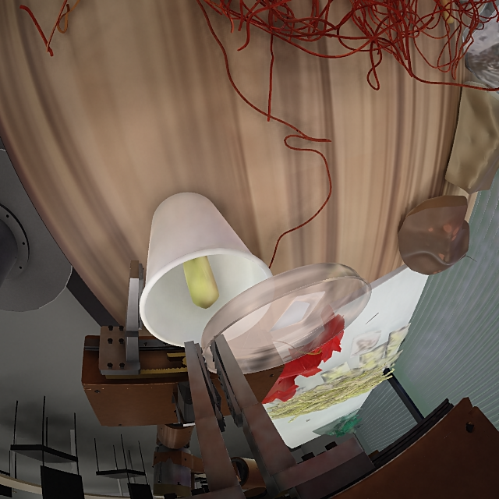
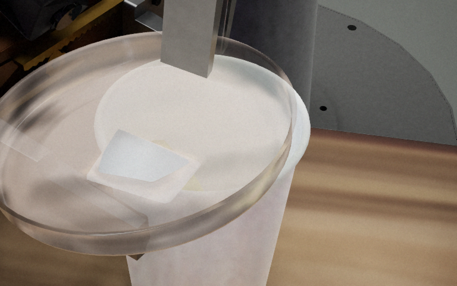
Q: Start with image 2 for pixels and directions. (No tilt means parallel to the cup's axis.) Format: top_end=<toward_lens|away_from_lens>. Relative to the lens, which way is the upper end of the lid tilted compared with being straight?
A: top_end=away_from_lens

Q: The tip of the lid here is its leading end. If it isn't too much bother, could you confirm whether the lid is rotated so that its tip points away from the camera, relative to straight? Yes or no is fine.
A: No

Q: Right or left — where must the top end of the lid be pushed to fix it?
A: It must be pushed to the right.

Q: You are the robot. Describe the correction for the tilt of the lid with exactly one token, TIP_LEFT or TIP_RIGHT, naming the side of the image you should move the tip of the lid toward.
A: TIP_LEFT

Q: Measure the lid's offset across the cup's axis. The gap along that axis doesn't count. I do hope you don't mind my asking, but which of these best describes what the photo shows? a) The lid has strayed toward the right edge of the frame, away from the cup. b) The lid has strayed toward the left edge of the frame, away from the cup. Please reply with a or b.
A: b

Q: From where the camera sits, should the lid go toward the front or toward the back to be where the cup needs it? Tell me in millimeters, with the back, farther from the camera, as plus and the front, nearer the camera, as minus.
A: +30 mm

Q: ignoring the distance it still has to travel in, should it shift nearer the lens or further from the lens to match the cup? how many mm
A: further from the lens, 30 mm

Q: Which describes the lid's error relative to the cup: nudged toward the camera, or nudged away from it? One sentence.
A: It's nudged toward the camera.
